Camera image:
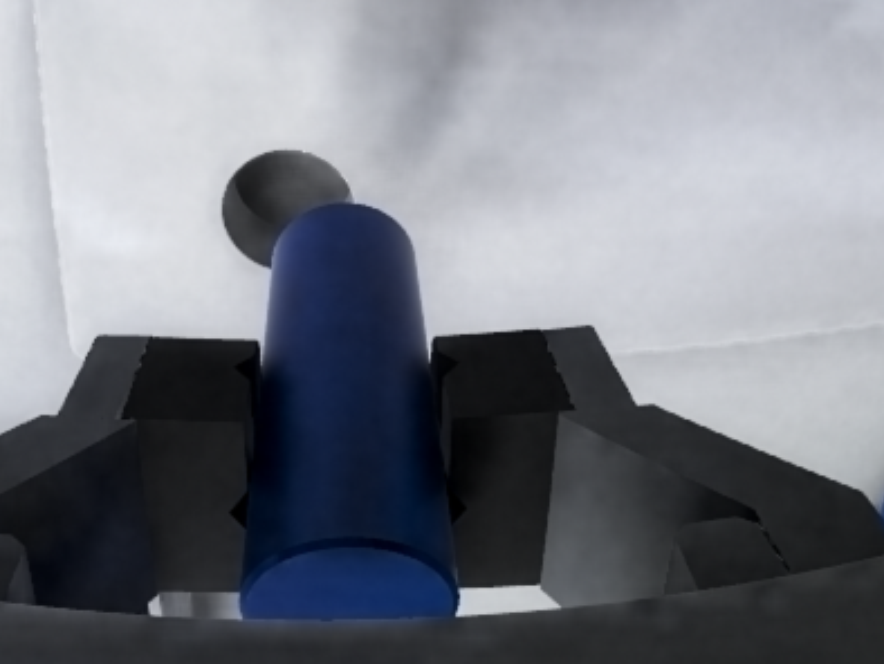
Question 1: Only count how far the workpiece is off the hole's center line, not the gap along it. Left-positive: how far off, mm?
-6.9 mm
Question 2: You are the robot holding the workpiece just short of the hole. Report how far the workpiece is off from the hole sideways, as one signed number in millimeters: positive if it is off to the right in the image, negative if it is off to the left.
+6.9 mm
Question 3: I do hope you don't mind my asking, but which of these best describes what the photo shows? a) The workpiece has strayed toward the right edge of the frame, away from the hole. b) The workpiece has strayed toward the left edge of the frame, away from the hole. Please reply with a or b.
a
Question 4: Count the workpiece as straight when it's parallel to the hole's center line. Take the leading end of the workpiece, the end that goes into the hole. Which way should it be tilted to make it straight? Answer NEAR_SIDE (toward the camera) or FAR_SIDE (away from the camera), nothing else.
FAR_SIDE
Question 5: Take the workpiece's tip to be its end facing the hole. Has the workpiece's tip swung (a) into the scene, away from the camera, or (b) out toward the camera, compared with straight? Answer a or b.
b
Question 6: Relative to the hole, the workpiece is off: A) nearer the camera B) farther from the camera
A
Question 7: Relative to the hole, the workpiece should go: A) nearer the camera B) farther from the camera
B
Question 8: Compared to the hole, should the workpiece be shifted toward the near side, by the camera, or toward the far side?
Toward the far side, 1.2 mm.
